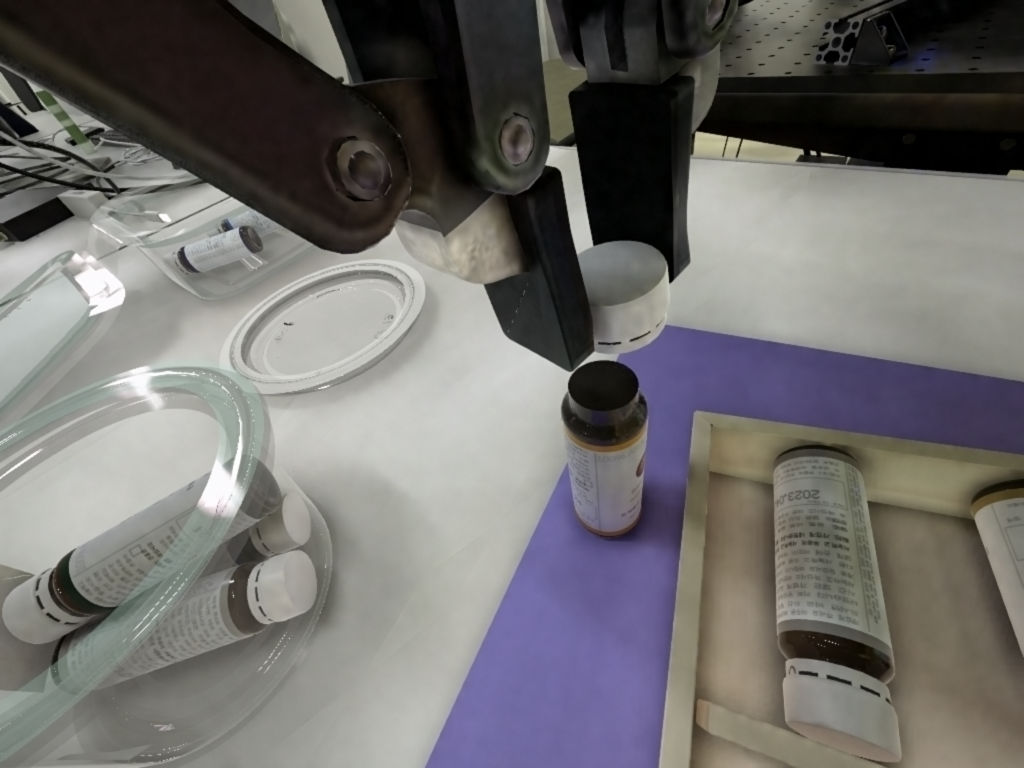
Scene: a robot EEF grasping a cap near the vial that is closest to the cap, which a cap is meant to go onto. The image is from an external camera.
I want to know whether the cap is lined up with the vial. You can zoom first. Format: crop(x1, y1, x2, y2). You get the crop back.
crop(490, 220, 700, 430)
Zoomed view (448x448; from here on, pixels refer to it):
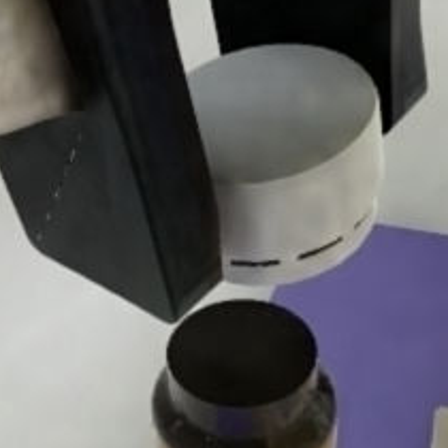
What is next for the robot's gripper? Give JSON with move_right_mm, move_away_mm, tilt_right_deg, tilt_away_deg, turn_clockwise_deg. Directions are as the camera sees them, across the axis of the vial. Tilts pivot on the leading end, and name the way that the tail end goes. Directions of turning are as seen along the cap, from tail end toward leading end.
{"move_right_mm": -3.8, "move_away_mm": 1.0, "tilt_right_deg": 5, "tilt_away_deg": 4, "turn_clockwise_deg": 0}
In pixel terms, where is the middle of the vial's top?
(240, 350)
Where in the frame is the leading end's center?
(271, 214)
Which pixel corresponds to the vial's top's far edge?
(239, 298)
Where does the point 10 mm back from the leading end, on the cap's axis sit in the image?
(261, 137)
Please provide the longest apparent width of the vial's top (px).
151 px
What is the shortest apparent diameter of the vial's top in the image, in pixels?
108 px
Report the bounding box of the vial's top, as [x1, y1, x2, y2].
[166, 298, 317, 407]
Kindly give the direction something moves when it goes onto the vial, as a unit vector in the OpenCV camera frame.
[0.18, 0.68, 0.71]
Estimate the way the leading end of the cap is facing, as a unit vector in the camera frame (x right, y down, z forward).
[0.28, 0.63, 0.73]
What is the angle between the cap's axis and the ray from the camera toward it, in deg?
48°
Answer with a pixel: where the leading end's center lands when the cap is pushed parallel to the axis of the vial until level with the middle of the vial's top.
(272, 355)
